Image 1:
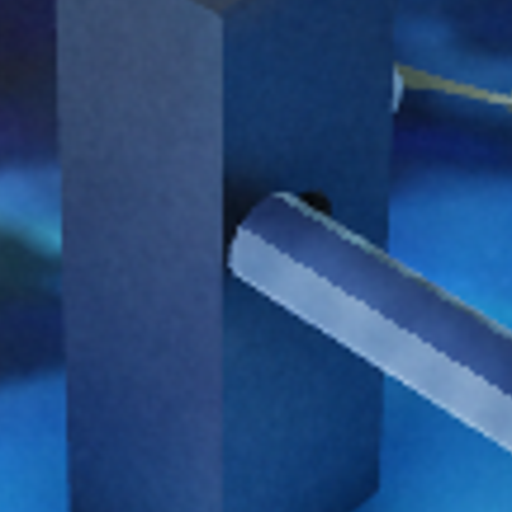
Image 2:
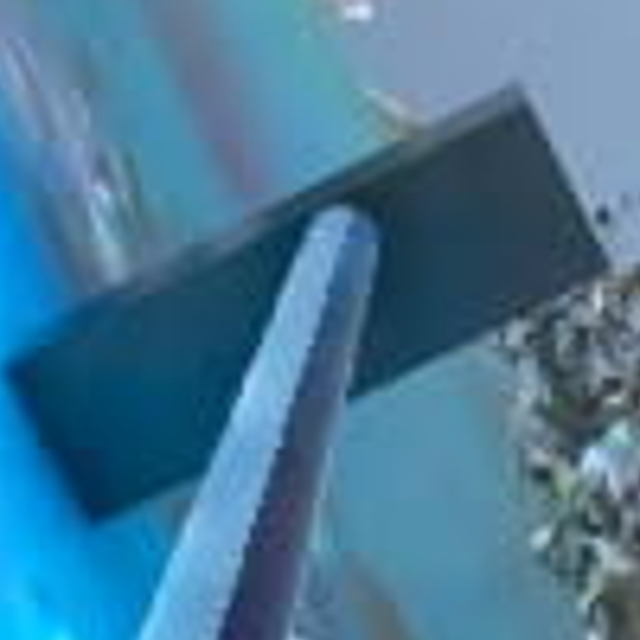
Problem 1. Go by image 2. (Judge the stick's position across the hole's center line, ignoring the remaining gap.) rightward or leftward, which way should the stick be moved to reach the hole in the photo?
leftward
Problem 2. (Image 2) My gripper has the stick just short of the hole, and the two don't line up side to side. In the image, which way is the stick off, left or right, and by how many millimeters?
Right, 2 mm
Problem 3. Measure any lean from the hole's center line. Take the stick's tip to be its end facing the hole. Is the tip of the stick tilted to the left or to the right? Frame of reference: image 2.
The tip is tilted to the right.
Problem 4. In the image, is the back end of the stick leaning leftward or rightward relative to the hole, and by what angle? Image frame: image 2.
Leftward, 2°
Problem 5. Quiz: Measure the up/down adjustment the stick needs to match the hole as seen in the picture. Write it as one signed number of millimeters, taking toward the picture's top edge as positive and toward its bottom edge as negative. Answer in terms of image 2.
-7 mm
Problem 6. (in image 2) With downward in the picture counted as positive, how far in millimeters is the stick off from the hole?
-7 mm
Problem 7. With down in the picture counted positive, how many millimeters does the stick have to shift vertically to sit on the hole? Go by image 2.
7 mm
